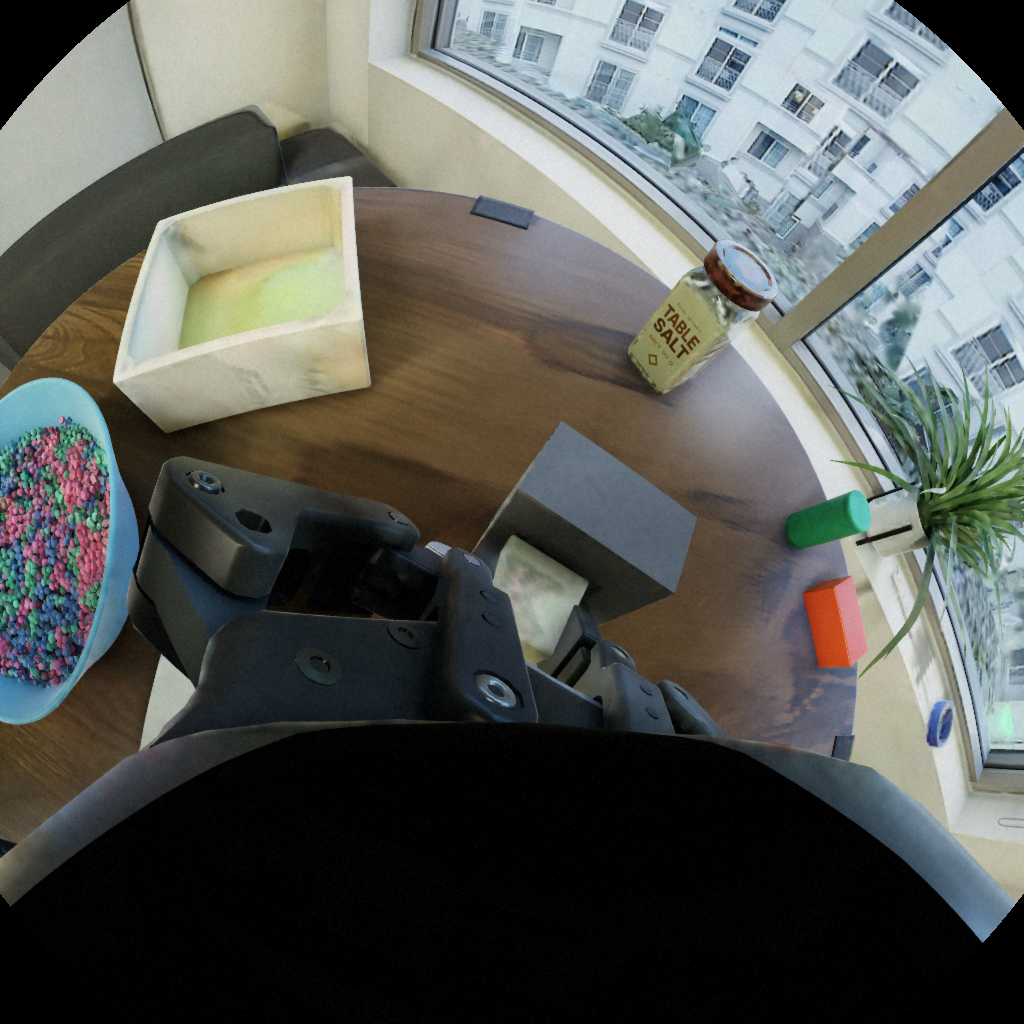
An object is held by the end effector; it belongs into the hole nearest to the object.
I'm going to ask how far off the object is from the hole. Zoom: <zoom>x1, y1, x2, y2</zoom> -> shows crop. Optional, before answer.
<zoom>420, 460, 660, 700</zoom>
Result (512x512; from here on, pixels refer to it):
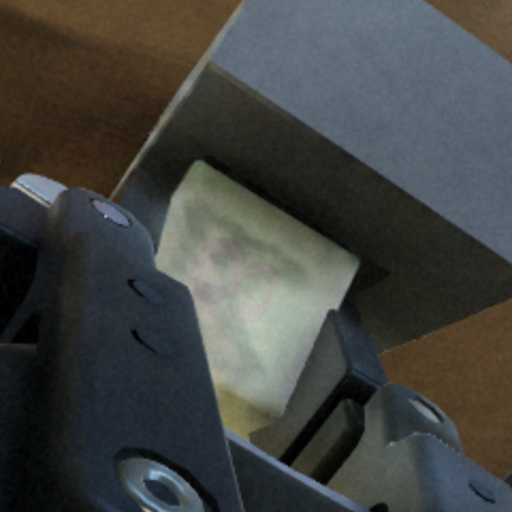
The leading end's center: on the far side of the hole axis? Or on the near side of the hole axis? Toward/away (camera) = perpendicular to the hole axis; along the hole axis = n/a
Near side
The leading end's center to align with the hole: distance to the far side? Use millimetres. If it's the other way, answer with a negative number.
4.9
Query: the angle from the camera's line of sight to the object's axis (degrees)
60°
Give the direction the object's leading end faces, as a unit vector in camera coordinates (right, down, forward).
[0.45, -0.68, 0.58]
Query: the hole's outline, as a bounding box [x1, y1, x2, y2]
[144, 152, 393, 324]
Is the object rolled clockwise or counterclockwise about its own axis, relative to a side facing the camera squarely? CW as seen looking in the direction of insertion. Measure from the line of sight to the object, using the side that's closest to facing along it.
Clockwise
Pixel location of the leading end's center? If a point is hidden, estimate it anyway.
[248, 246]
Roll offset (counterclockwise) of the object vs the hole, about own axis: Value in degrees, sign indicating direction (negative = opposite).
5
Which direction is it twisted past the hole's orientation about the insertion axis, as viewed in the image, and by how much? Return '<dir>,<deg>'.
counterclockwise,5
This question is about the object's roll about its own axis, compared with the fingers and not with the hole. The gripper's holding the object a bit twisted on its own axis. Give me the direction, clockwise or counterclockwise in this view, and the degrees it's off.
Counterclockwise, 5°
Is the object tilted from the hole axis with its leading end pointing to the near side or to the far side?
Far side
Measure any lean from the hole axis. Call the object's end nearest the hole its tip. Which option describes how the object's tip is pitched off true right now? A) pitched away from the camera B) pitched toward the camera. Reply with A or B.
A
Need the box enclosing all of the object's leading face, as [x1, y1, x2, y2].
[149, 154, 365, 323]
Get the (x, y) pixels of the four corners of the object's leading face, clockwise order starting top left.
[197, 154], [365, 258], [291, 323], [149, 235]
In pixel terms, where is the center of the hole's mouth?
[259, 248]
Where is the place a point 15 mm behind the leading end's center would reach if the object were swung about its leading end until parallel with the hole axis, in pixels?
[208, 321]
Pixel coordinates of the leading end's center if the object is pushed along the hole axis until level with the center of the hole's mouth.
[256, 232]
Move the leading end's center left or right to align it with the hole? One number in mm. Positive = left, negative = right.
-1.6
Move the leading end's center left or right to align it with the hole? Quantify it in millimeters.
Right, 1.6 mm
